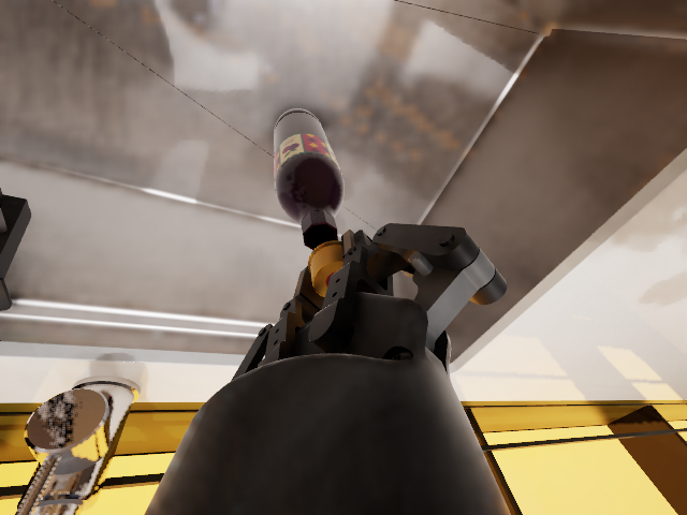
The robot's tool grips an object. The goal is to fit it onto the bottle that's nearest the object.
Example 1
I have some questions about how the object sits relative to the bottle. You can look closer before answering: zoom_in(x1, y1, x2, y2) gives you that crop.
zoom_in(280, 190, 390, 300)
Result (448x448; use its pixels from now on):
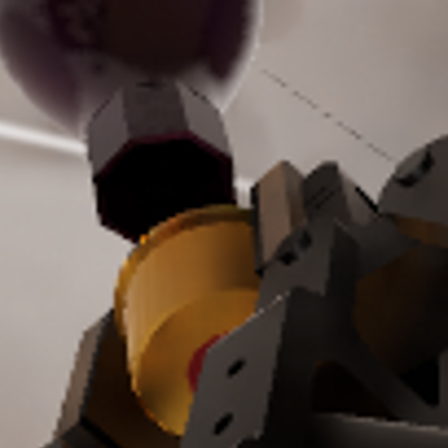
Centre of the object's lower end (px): (218, 296)
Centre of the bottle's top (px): (165, 192)
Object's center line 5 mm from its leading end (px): (222, 314)
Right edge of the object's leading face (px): (319, 274)
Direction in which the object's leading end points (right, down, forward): [-0.15, -0.52, 0.84]
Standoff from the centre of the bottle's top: 26.4 mm
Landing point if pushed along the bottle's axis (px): (194, 198)
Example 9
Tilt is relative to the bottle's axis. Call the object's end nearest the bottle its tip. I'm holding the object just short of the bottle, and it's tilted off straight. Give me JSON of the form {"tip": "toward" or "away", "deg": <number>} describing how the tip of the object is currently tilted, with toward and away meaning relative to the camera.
{"tip": "away", "deg": 9}
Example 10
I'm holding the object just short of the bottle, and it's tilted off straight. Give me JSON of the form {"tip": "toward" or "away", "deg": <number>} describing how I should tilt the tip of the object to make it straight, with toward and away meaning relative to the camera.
{"tip": "toward", "deg": 9}
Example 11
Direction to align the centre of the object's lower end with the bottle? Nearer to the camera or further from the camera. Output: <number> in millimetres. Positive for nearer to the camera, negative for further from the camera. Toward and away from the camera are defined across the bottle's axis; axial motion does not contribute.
+2.6
